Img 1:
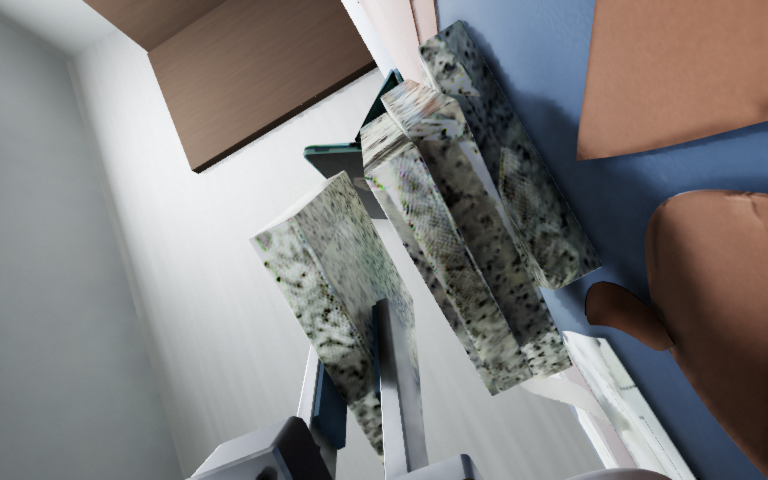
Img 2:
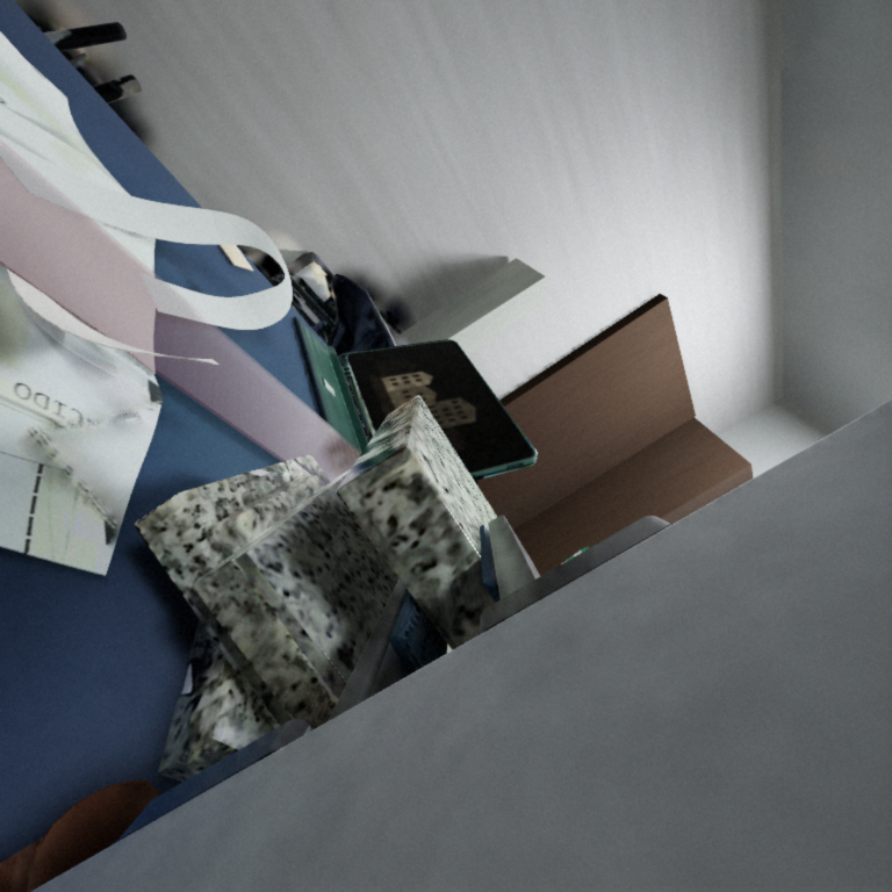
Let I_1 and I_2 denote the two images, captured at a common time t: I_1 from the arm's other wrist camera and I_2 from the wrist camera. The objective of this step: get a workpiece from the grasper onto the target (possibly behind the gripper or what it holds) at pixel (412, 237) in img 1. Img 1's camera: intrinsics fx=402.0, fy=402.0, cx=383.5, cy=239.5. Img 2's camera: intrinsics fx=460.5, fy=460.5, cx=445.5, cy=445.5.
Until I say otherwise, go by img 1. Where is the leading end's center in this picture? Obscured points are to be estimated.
(375, 276)
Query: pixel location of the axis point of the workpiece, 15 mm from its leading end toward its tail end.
(352, 287)
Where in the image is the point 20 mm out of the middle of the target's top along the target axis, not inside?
(381, 253)
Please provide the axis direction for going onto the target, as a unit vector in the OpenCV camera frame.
[0.87, -0.47, -0.13]
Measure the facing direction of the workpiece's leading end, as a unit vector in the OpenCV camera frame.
[0.89, -0.42, -0.17]
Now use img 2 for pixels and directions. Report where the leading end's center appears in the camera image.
(446, 549)
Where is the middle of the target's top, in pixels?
(403, 599)
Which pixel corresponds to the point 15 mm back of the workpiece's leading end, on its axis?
(477, 531)
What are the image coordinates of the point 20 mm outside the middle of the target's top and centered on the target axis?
(442, 575)
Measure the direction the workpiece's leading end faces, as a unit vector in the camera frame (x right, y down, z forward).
[-0.85, 0.53, 0.07]
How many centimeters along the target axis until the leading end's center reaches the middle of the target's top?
2.87 cm
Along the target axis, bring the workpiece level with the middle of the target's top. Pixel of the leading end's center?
(390, 585)
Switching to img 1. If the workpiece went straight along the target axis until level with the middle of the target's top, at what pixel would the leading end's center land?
(421, 252)
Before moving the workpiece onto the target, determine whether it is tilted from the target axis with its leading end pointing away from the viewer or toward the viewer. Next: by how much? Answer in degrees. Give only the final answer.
2° toward
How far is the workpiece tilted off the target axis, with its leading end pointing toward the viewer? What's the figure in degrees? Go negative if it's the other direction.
+2
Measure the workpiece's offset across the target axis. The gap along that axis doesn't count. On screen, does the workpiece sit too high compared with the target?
No
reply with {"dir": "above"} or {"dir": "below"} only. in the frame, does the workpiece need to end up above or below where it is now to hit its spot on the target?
{"dir": "above"}
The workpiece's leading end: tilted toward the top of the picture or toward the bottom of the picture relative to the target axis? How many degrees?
3° down
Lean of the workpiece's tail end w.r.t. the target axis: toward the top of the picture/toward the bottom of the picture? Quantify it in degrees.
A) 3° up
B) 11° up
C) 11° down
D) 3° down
A
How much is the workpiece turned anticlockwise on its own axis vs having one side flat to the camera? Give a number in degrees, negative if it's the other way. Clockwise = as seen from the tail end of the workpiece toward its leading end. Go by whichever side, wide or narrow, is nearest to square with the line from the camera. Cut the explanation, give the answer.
-19
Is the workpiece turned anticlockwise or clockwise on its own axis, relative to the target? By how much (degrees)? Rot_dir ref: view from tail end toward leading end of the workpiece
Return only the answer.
6° anticlockwise
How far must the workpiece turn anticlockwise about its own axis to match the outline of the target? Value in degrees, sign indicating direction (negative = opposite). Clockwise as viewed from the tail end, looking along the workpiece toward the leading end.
-6
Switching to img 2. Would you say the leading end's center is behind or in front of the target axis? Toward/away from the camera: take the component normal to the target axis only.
in front
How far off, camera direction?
5.6 mm too close to the camera.
